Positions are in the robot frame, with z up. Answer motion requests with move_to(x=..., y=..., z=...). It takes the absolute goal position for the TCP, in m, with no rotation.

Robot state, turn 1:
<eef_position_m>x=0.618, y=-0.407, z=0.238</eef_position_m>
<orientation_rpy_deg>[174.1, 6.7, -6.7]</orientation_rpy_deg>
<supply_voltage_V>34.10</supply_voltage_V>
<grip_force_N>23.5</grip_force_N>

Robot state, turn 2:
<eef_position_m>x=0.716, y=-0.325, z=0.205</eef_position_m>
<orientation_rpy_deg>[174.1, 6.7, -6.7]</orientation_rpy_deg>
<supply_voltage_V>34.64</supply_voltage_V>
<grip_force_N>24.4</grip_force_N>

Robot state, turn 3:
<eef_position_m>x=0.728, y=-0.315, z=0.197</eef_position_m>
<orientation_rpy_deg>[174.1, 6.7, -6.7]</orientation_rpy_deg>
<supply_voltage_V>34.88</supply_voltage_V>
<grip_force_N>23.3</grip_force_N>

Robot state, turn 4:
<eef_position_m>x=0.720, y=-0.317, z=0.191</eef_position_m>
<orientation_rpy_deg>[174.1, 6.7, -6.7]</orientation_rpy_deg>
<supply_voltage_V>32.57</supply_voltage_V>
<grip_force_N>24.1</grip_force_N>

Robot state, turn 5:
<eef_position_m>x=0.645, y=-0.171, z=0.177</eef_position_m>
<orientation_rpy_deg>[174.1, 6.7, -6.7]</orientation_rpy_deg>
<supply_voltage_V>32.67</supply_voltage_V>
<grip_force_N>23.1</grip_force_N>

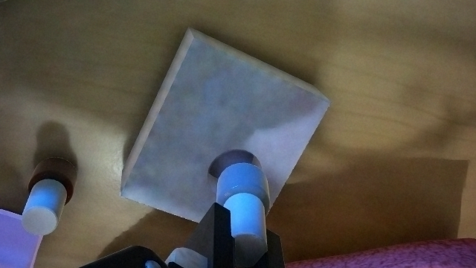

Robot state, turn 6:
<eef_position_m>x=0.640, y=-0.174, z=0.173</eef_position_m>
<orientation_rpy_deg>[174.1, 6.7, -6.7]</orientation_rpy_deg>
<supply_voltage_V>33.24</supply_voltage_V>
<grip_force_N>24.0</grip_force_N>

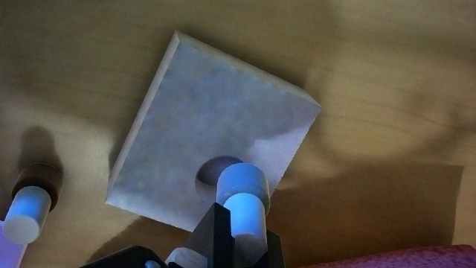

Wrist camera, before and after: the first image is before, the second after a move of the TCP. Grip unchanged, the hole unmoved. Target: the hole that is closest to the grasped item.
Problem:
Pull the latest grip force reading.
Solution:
24.0 N

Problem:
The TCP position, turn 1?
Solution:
x=0.618, y=-0.407, z=0.238
